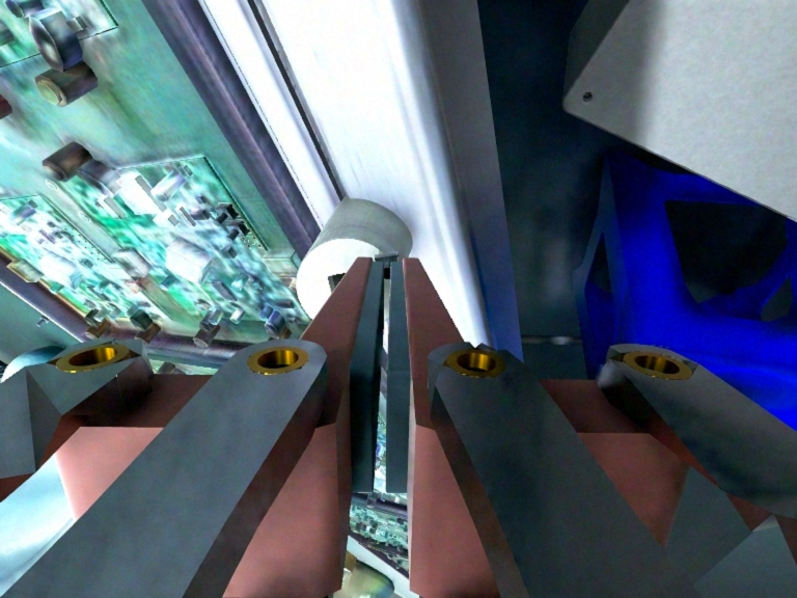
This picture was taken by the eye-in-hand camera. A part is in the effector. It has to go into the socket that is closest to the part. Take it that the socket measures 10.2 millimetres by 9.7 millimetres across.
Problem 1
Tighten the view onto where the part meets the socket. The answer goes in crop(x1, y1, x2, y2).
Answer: crop(270, 150, 500, 380)
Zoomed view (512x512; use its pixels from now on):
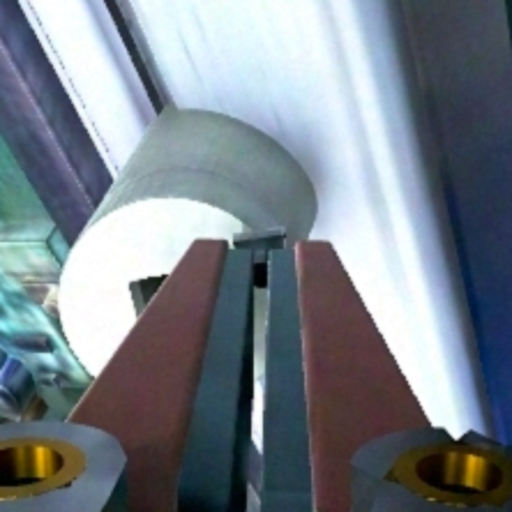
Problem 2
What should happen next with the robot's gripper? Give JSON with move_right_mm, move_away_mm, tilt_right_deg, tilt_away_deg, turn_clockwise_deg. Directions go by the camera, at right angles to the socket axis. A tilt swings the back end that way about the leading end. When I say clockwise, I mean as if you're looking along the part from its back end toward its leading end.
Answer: {"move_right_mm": -9.8, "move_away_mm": 10.6, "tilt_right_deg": 0, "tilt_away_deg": 2, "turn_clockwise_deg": -1}
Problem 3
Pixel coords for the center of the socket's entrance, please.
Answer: (174, 309)
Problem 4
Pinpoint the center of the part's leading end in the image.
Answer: (262, 249)
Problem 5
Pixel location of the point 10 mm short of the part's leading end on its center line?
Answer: (261, 273)
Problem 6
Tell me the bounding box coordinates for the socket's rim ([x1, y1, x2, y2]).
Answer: [127, 268, 219, 348]
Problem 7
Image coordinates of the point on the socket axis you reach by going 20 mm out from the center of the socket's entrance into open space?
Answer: (155, 376)
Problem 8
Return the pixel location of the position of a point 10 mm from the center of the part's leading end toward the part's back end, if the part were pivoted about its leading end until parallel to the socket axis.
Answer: (261, 276)
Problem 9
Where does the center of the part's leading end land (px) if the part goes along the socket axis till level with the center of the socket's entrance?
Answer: (263, 247)
